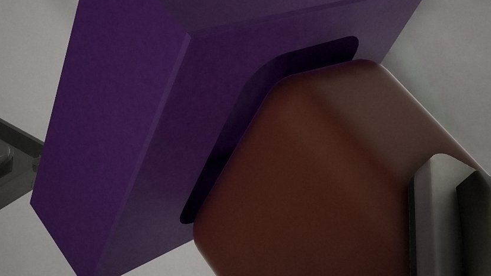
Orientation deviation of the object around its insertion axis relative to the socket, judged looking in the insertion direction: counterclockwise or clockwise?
clockwise

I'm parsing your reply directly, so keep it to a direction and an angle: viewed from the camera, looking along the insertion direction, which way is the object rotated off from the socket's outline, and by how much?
clockwise 3°

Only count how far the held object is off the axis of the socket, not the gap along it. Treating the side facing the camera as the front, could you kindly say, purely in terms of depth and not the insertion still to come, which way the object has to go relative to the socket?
Toward the back

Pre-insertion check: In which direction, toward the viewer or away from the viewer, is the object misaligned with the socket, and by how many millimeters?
Toward the viewer, 2.3 mm

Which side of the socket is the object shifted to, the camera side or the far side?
The camera side, 2.3 mm.

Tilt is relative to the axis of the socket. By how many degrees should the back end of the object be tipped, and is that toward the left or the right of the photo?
2°, toward the right.

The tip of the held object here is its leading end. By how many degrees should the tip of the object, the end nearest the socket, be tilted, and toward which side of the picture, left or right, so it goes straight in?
2° to the left
